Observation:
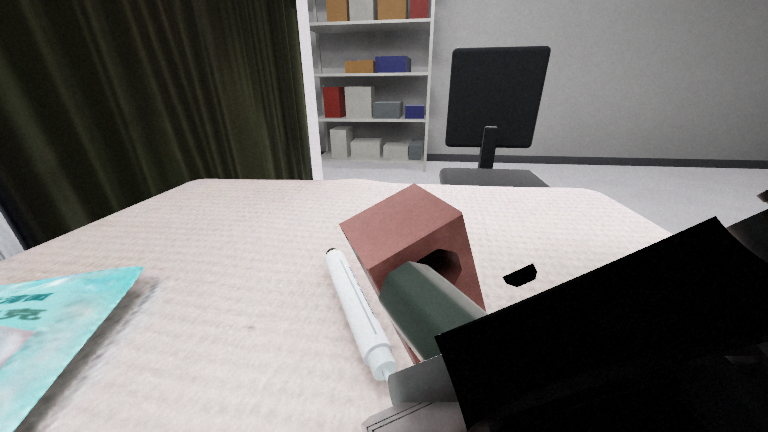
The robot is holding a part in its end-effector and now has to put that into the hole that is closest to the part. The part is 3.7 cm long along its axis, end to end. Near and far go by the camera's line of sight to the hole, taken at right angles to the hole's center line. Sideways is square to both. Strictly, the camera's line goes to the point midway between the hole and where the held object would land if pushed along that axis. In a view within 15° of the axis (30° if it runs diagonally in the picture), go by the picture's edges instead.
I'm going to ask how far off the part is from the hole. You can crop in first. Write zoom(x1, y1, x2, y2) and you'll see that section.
zoom(290, 180, 490, 380)
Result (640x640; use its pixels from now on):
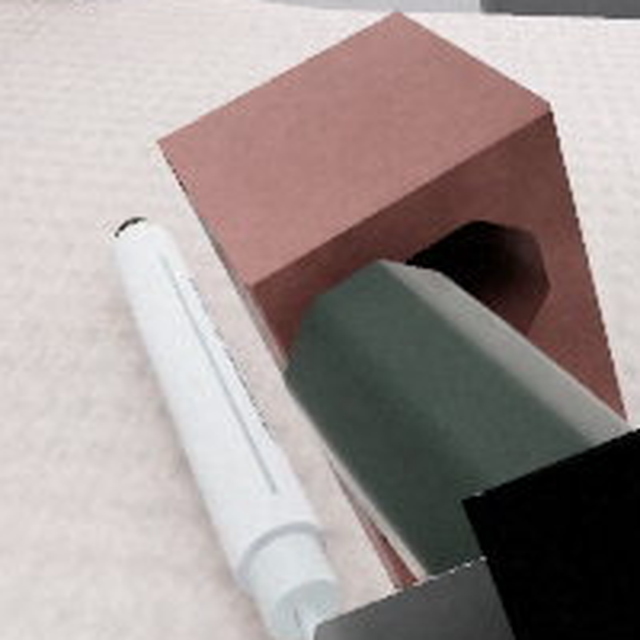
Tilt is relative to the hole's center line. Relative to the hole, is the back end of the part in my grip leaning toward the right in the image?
Yes
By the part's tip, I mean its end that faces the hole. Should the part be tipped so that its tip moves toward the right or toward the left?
Its tip should move toward the right.
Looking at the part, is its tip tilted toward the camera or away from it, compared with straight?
away
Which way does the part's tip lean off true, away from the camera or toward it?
Away
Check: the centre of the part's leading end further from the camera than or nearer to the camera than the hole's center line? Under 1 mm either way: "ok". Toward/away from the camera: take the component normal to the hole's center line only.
Nearer
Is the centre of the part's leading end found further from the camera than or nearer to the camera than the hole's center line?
Nearer
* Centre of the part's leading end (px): (378, 354)
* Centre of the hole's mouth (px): (464, 310)
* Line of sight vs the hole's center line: 48°
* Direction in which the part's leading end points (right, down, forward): [-0.37, -0.23, 0.90]
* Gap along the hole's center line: 2.5 mm
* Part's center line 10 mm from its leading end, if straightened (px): (444, 441)
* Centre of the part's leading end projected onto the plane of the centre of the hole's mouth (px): (363, 335)
